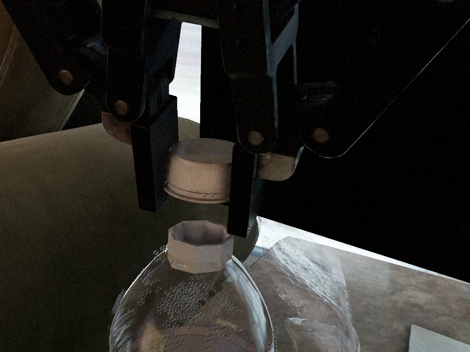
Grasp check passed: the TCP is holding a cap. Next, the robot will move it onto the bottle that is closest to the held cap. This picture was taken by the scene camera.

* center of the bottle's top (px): (201, 232)
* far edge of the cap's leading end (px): (206, 170)
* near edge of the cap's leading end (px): (204, 204)
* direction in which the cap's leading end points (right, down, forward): [-0.08, 0.92, 0.38]
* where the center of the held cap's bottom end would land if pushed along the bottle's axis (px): (201, 238)
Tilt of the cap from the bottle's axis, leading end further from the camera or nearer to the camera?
further
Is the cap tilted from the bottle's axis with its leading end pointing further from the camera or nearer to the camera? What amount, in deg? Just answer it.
5° further
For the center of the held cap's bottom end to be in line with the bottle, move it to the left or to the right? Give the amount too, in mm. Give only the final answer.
0 mm
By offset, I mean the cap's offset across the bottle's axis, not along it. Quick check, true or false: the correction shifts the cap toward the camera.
False
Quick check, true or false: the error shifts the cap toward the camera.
True
